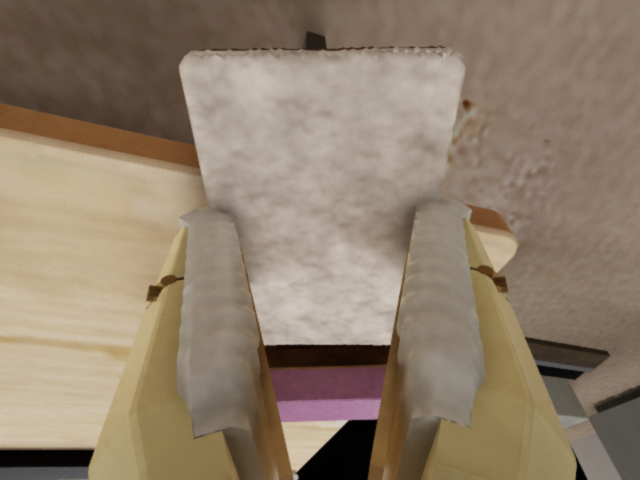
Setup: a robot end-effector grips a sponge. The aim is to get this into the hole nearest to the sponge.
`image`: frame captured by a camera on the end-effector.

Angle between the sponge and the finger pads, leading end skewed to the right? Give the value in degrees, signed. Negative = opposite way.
0

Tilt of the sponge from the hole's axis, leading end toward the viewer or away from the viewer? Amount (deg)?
Toward, 12°

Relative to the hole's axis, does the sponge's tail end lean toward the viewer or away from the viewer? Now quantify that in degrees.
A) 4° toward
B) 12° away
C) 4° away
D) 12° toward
B

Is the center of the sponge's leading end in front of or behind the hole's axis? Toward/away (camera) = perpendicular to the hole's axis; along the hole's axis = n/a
Behind

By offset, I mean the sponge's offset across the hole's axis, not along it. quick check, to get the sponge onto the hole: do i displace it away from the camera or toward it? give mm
toward the camera, 2.9 mm

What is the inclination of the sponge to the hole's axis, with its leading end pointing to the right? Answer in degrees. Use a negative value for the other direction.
-1

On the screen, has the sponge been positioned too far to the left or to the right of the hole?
It has been positioned too far to the right.

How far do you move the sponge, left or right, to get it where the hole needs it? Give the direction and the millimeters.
5.9 mm left

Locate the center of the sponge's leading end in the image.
[325, 335]

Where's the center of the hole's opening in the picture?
[311, 348]

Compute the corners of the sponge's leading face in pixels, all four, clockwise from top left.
[247, 324], [403, 322], [409, 347], [241, 349]

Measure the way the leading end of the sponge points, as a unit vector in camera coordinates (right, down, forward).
[0.02, 0.84, 0.54]

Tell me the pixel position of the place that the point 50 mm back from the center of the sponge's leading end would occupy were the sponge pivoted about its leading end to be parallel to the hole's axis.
[322, 256]

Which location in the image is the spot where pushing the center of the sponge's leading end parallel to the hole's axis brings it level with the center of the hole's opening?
[325, 341]
